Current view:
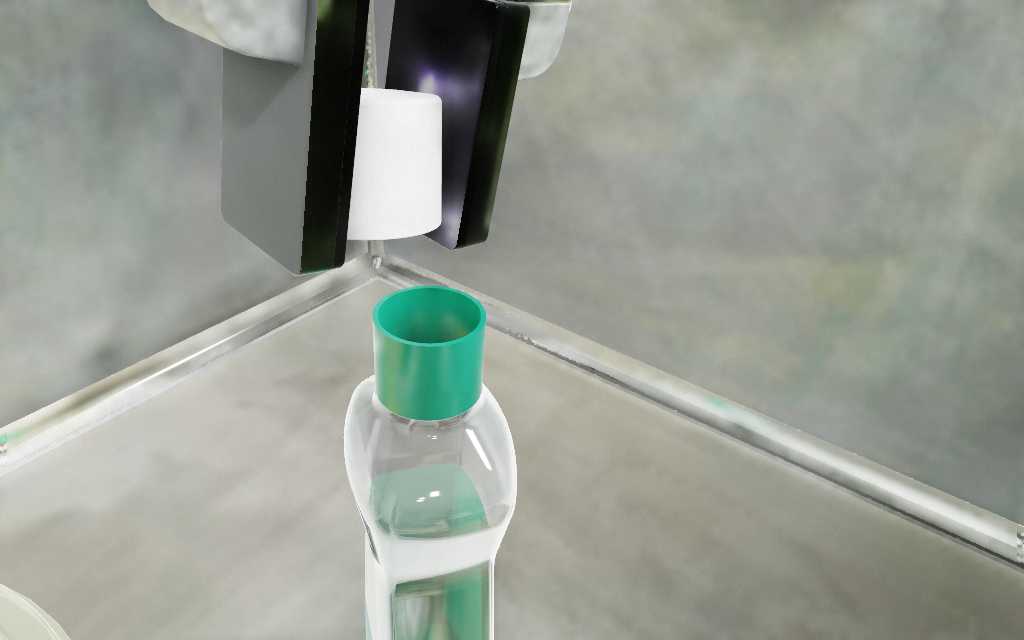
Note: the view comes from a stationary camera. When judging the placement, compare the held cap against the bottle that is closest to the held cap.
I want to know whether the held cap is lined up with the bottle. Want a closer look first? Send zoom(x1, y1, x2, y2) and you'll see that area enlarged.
zoom(70, 0, 640, 570)
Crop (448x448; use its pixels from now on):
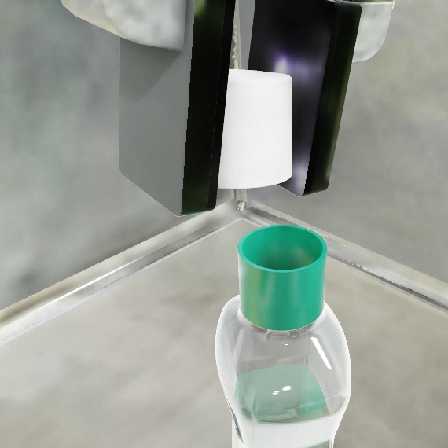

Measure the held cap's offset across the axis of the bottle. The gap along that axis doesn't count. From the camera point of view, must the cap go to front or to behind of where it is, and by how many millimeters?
To behind, 7.6 mm

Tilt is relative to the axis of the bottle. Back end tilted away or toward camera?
away

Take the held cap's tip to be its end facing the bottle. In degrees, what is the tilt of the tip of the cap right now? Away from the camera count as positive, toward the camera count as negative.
-12°

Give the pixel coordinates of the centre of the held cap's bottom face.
[232, 174]

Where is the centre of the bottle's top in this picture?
[282, 246]

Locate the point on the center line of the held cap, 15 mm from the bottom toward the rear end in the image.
[230, 93]

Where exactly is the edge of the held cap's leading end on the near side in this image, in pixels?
[229, 189]

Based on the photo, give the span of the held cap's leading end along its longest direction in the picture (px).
121 px

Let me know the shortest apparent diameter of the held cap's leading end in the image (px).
28 px

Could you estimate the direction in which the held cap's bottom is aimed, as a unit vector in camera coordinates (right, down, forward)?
[-0.05, 0.93, 0.35]

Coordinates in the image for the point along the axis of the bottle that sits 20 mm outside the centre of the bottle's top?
[283, 165]

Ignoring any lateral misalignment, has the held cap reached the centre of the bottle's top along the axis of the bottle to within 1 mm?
no

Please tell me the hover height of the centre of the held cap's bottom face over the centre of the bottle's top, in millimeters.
21.7 mm

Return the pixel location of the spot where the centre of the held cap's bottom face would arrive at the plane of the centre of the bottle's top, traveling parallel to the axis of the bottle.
[236, 266]

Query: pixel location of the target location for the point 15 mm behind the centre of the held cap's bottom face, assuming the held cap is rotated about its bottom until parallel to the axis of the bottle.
[228, 97]
